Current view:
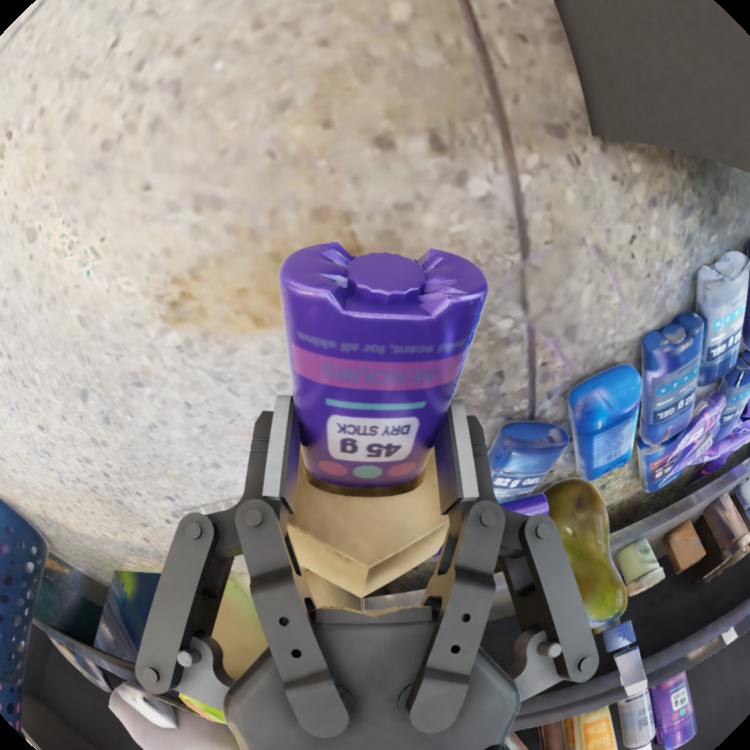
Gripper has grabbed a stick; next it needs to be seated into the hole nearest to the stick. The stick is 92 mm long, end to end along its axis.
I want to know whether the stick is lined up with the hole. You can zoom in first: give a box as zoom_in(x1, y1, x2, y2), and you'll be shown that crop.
zoom_in(240, 130, 610, 500)
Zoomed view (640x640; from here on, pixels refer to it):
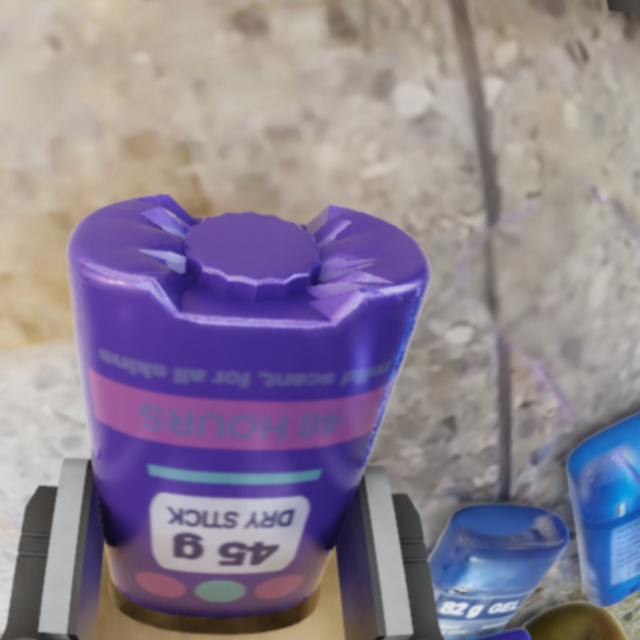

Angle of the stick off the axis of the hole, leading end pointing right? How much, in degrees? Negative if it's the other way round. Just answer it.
0

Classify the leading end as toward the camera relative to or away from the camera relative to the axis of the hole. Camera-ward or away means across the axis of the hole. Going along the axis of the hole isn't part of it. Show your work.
Leading end at (216, 567), hole at (215, 585)
Gap along the axis ≈ 4.5 mm
Pushed straight in, it lands at (214, 577)
Its miss has a component of 7.4 px away from the camera
Scale that way ≈ 3.13 px/mm
Offset = 7.4 / 3.13 = 2.4 mm
Answer: away

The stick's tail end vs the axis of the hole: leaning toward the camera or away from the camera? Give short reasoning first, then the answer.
If it were straight, the stick would be seen about 38° from end-on
It's seen about 28° from end-on
Its tail end leans 38 - 28 = 10° toward the camera, so its leading end points away from the camera
Answer: toward
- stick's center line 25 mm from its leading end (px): (222, 512)
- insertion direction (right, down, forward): [-0.09, 0.78, 0.62]
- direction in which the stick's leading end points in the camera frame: [-0.08, 0.67, 0.74]
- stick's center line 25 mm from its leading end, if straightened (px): (224, 497)
